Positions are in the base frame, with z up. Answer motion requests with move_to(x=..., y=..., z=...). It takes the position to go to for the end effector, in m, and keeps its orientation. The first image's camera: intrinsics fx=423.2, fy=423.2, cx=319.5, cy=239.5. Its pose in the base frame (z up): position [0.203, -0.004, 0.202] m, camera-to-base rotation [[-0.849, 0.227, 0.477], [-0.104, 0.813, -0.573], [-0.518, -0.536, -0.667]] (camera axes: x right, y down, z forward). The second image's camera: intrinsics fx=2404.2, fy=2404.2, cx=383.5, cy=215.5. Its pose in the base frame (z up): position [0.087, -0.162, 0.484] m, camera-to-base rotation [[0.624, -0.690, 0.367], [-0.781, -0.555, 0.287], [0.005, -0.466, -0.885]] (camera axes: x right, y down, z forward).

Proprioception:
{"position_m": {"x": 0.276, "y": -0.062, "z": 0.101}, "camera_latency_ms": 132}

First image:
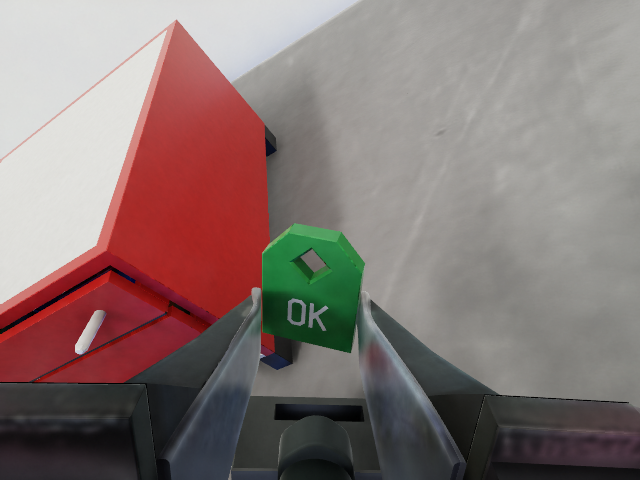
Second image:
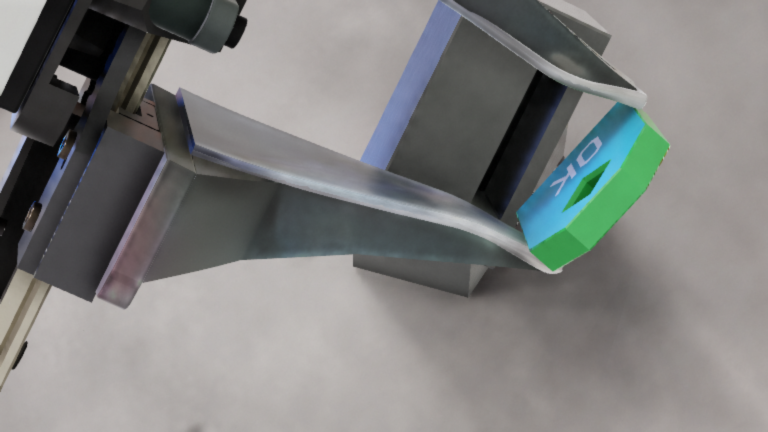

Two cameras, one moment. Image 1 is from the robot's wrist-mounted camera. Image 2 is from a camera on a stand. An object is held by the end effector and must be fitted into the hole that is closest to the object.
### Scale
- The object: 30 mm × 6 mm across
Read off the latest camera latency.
132 ms

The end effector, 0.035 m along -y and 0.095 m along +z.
move_to(x=0.276, y=-0.097, z=0.196)

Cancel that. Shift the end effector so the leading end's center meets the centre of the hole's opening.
move_to(x=0.283, y=-0.044, z=0.079)
